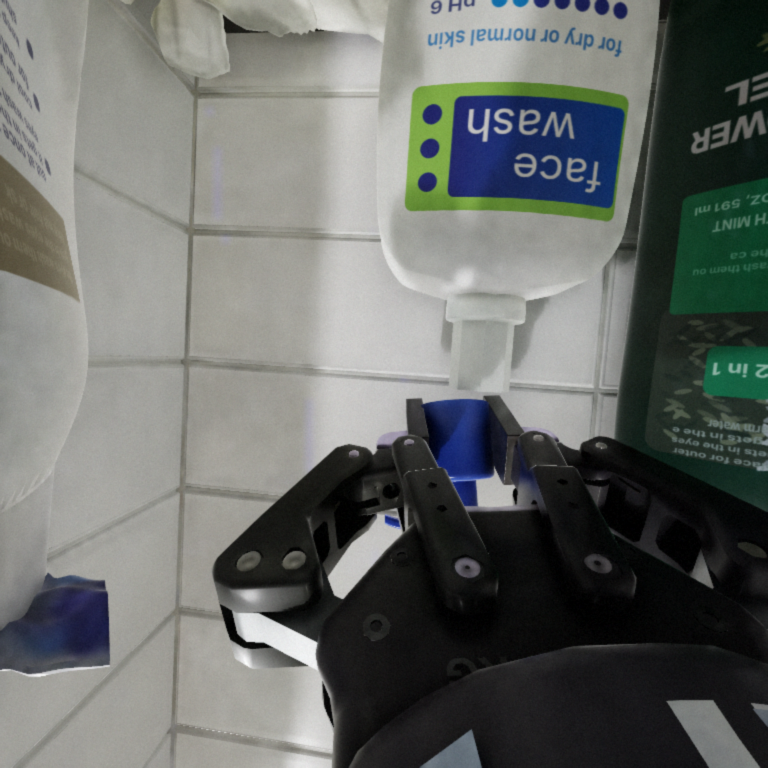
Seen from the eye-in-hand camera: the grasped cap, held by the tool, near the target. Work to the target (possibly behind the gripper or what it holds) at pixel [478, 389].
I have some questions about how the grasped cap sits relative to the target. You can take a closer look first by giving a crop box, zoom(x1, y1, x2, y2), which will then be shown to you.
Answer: zoom(370, 370, 560, 560)
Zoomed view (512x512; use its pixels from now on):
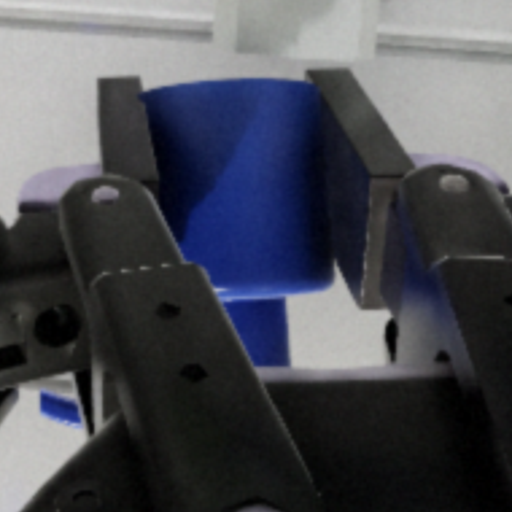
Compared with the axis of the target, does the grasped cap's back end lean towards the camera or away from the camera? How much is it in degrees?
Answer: Towards, 14°
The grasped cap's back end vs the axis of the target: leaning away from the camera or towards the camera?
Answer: Towards
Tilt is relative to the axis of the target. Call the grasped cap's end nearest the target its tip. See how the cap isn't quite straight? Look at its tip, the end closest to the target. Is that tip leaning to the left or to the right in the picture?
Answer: Left
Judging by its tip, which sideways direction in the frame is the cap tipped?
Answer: Left
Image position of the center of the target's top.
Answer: [291, 53]
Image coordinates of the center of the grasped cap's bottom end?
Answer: [224, 93]
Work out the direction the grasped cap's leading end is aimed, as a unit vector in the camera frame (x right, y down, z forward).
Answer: [-0.03, -0.98, 0.21]
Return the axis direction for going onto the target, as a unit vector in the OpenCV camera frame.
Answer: [0.07, -1.00, -0.06]
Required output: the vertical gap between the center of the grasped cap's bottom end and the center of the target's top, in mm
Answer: 7.3 mm
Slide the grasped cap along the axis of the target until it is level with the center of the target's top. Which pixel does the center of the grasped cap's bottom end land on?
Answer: [227, 48]
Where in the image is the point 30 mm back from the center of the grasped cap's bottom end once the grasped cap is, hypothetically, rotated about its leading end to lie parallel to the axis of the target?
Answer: [210, 276]
